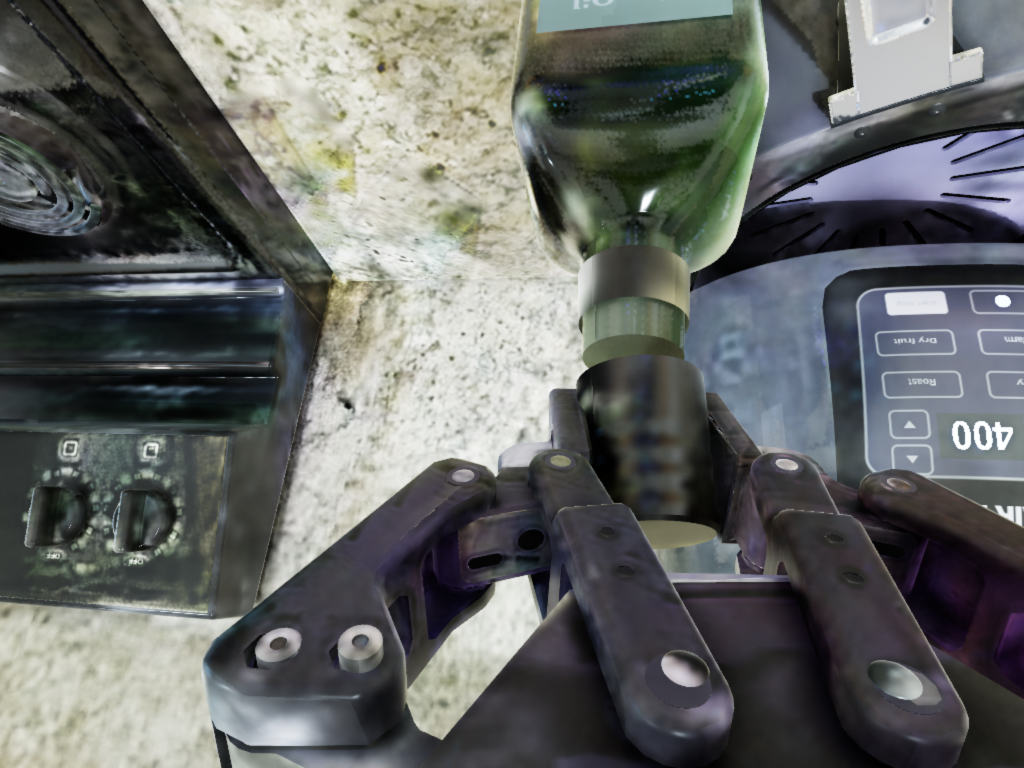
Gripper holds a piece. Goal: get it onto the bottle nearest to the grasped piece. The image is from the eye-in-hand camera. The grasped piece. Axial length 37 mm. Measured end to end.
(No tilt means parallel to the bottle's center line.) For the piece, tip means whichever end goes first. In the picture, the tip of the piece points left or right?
left
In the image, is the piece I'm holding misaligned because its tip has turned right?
No
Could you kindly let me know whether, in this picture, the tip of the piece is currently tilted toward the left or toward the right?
The tip is tilted toward the left.
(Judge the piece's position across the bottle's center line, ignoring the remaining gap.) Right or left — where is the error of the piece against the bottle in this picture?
Right
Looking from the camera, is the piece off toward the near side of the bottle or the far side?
Near side
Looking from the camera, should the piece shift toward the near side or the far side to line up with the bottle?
Far side
